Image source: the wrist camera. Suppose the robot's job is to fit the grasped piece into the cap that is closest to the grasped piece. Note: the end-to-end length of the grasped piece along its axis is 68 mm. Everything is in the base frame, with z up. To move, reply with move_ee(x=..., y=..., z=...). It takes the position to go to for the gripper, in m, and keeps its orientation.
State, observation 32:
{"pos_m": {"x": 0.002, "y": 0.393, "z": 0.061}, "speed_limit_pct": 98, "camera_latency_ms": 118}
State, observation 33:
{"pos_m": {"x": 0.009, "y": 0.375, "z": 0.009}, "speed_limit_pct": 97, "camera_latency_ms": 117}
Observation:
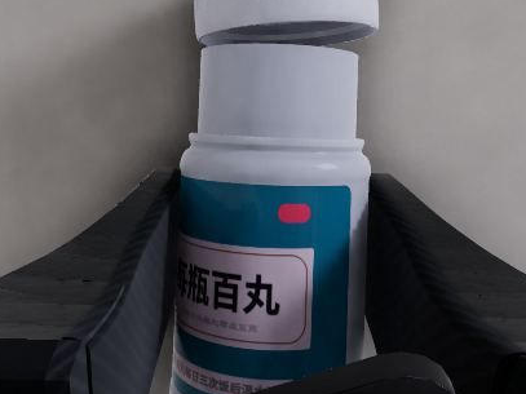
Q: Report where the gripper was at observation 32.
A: {"x": 0.002, "y": 0.393, "z": 0.061}
